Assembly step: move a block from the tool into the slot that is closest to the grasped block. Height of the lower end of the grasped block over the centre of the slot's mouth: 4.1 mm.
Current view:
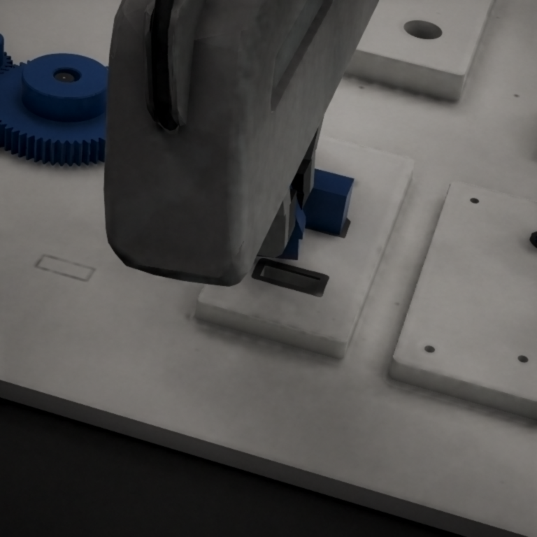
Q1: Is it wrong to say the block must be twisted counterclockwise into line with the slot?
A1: Yes

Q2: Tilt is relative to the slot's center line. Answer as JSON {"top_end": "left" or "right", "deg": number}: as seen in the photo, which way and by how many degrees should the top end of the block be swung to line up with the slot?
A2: {"top_end": "right", "deg": 6}

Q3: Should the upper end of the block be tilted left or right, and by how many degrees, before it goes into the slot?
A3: Right, 6 degrees

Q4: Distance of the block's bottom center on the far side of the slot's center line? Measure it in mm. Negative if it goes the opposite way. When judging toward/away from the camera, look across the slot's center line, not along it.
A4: 6.6

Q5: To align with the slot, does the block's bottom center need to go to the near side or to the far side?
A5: near side
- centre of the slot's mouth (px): (290, 276)
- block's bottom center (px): (271, 251)
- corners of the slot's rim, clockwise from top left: (265, 262), (321, 278), (315, 291), (259, 275)
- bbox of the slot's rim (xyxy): [259, 262, 321, 291]
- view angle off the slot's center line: 52°
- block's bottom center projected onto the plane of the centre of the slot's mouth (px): (269, 261)
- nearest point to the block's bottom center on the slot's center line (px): (291, 267)
